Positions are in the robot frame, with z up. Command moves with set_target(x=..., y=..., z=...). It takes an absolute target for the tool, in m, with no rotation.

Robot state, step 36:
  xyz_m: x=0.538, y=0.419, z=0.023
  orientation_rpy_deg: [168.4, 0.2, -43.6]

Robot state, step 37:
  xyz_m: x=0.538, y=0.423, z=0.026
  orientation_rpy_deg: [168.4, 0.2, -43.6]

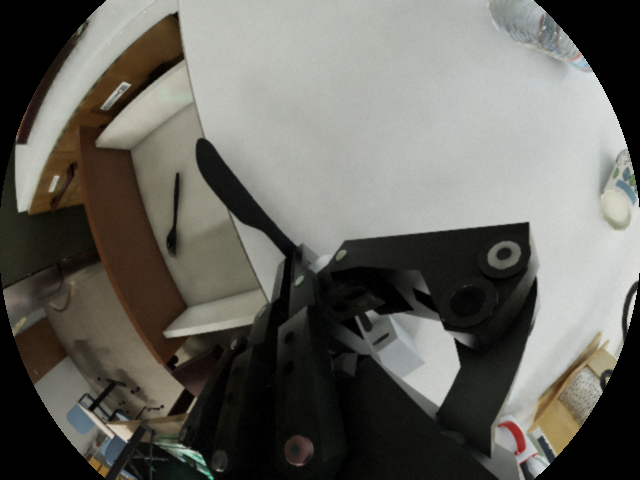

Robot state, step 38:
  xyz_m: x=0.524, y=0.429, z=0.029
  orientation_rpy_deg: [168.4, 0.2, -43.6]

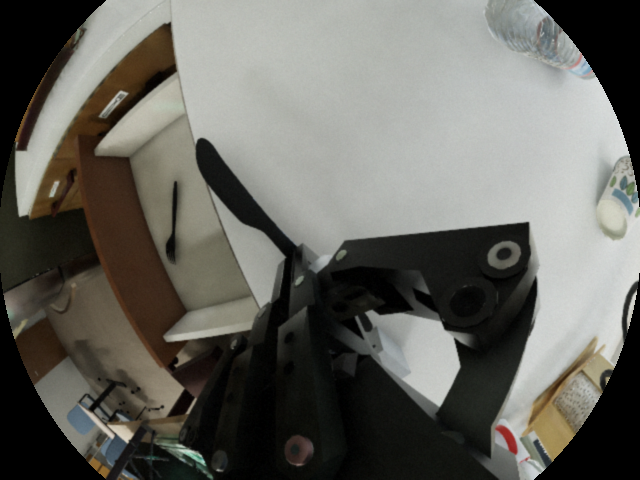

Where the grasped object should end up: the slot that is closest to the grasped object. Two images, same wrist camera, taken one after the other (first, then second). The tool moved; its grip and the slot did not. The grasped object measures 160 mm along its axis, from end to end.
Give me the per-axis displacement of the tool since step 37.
x=-0.014, y=0.006, z=0.003
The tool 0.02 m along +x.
set_target(x=0.544, y=0.429, z=0.029)
